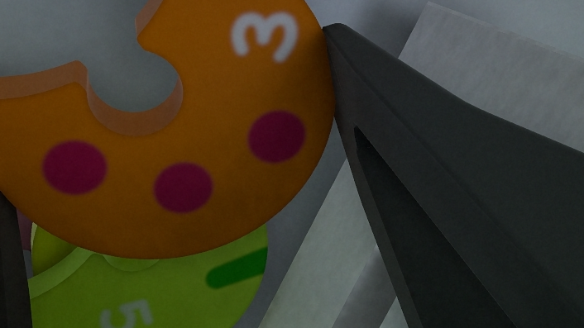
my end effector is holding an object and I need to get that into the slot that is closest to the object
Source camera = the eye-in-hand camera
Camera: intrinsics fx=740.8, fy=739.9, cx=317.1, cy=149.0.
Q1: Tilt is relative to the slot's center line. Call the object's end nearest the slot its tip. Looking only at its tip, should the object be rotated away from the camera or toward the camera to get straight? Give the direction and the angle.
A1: Away from the camera, 9°
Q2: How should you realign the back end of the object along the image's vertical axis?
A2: Tilt it down
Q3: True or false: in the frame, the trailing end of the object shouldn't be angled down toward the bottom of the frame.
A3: False
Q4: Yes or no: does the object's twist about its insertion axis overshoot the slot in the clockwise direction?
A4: Yes
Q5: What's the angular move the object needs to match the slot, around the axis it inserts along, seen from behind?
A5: 12 degrees counterclockwise
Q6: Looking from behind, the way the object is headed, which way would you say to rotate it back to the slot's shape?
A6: Counterclockwise.
